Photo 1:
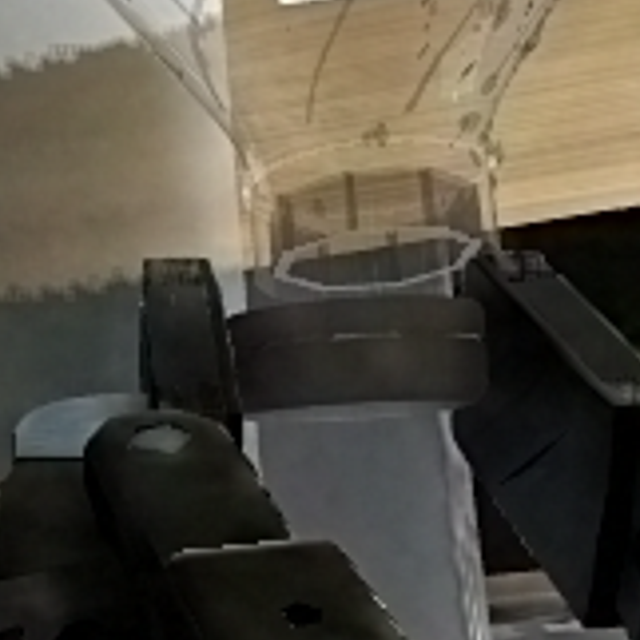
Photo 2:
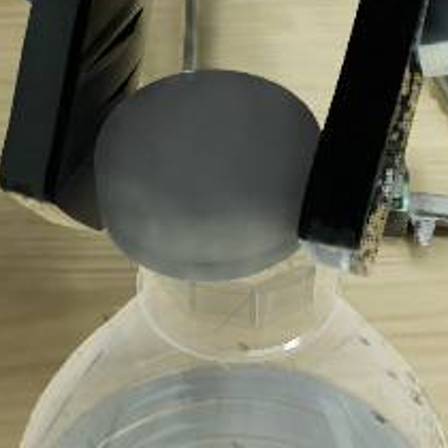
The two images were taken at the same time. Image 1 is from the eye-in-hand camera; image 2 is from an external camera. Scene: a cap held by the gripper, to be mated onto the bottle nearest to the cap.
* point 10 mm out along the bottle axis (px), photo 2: (243, 166)
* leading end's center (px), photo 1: (346, 315)
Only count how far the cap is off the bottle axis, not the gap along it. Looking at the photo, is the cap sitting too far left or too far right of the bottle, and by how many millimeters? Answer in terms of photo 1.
Too far left, 3.4 mm
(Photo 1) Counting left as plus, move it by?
-3.4 mm
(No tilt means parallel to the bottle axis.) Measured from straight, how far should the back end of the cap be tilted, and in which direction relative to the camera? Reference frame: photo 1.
8°, toward the camera
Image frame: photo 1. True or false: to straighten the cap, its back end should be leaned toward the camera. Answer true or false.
true
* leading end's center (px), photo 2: (212, 195)
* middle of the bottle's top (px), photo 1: (376, 260)
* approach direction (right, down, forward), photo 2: [-0.05, 0.82, 0.57]
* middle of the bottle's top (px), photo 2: (241, 231)
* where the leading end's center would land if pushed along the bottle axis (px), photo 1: (341, 264)
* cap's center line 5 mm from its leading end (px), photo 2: (211, 166)
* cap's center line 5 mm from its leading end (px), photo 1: (349, 365)
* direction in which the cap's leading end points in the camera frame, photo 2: [-0.02, 0.73, 0.68]
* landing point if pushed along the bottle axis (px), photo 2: (212, 230)
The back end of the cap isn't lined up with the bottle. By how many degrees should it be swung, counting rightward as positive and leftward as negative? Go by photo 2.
+2°
